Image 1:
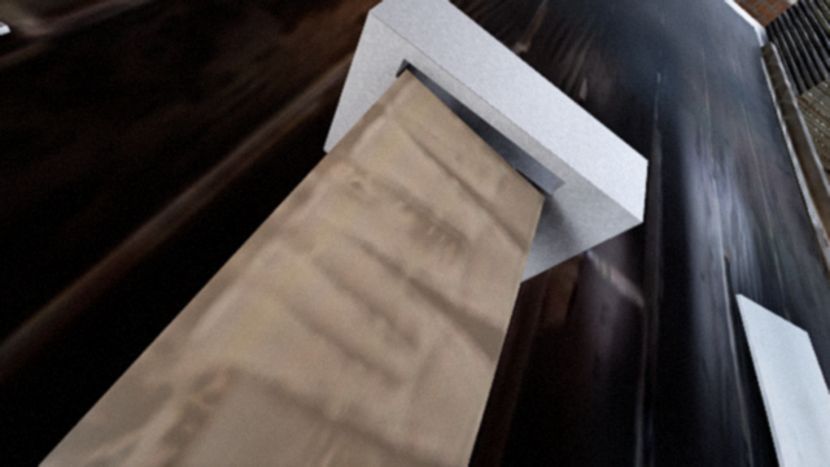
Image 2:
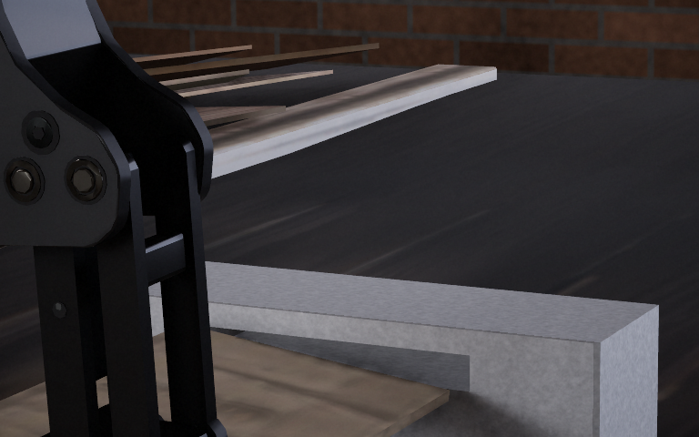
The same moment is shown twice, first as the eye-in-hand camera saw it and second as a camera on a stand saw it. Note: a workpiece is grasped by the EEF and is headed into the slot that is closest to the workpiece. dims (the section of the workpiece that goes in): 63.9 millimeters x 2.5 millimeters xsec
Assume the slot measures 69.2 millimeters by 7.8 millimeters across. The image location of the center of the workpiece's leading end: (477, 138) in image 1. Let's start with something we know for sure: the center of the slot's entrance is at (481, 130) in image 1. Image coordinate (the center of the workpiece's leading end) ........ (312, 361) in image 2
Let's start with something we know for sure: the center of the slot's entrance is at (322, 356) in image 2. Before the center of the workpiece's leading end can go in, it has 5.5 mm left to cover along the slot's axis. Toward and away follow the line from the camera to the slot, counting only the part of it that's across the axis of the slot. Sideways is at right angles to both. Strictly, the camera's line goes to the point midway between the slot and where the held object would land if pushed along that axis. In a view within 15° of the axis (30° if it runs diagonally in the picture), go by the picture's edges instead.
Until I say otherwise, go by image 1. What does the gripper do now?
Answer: Turn the workpiece 7° counterclockwise, as seen from its rear end. Then slide it straight in.
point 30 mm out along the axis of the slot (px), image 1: (449, 184)
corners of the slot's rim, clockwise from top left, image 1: (403, 58), (566, 183), (550, 194), (395, 76)
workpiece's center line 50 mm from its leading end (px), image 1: (419, 247)
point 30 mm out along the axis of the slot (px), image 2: (255, 390)
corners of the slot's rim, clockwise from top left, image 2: (184, 323), (469, 355), (469, 391), (185, 357)
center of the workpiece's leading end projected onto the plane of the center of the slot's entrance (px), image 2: (324, 355)
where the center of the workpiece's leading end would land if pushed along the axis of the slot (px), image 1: (482, 130)
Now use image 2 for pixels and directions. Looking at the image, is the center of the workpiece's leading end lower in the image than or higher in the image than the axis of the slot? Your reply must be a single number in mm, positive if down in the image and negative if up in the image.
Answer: -0.1
